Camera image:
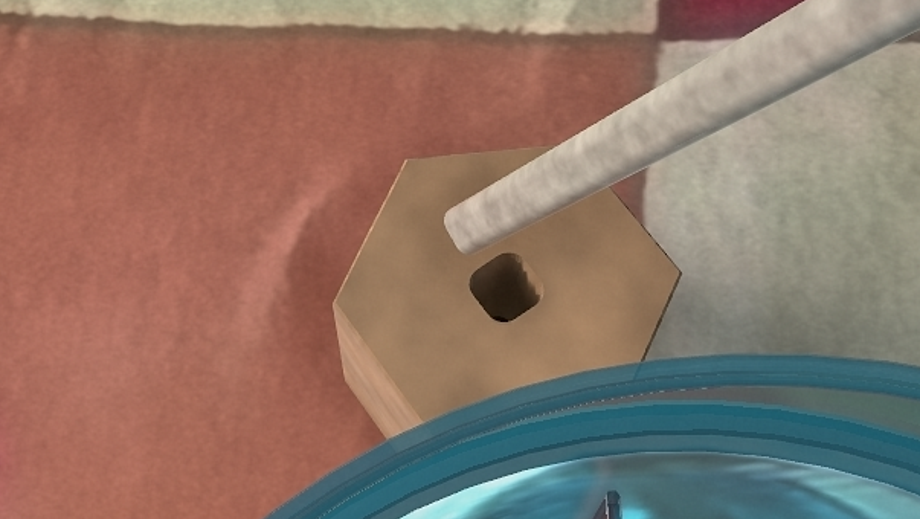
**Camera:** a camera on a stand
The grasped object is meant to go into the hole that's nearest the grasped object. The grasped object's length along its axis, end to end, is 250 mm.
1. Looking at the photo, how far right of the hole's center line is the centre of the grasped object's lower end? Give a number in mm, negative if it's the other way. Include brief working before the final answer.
Leading end at [467, 228], hole at [506, 287]
Gap along the axis ≈ 21.4 mm
Pushed straight in, it lands at [462, 282]
Its miss has a component of 44.1 px left
Scale that way ≈ 6.85 px/mm
Offset = 44.1 / 6.85 = 6.4 mm
=> -6.4
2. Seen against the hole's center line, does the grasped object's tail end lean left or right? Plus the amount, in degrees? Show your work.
Leading end at [467, 228]
50 mm back along its center line: [696, 103]
If it were straight, that would be at [487, 39]
The difference has a component of 218.8 px right
At about 10.17 px/mm, that's 218.8 / 10.17 = 21.5 mm
Its tail end leans asin(21.5 / 50) = 25° that way, so its leading end points left
=> 25° right
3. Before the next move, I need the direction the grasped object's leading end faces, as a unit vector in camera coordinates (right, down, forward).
[-0.34, 0.19, 0.92]
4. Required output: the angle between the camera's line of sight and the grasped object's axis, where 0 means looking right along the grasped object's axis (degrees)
31
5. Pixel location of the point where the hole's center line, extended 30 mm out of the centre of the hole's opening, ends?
[521, 207]
